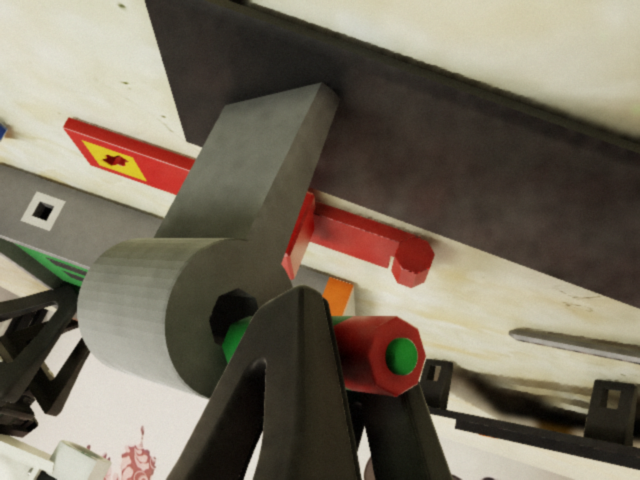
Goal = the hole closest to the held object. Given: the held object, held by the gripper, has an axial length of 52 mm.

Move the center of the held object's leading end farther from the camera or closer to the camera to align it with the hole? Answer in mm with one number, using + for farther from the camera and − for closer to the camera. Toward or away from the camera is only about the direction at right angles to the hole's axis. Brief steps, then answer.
Leading end at (247, 345), hole at (235, 319)
Gap along the axis ≈ 0.9 mm
Pushed straight in, it lands at (244, 345)
Its miss has a component of 13.6 px farther from the camera
Scale that way ≈ 3.69 px/mm
Offset = 13.6 / 3.69 = 3.7 mm
Final answer: -3.7
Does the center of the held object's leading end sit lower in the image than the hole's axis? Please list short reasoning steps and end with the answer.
Leading end at (247, 345), hole at (235, 319)
Gap along the axis ≈ 0.9 mm
Pushed straight in, it lands at (244, 345)
Its miss has a component of 23.4 px down in the image
Scale that way ≈ 4.61 px/mm
Offset = 23.4 / 4.61 = 5.1 mm
Final answer: yes
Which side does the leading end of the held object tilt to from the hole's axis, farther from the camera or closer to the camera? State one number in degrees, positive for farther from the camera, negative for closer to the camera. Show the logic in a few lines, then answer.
Leading end at (247, 345)
50 mm back along its center line: (398, 356)
If it were straight, that would be at (424, 380)
The difference has a component of 26.9 px closer to the camera
At about 3.93 px/mm, that's 26.9 / 3.93 = 6.8 mm
Its rear end leans asin(6.8 / 50) = 8° that way, so its leading end points farther from the camera
Final answer: 8
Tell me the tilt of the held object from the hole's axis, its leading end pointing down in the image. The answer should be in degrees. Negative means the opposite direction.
4
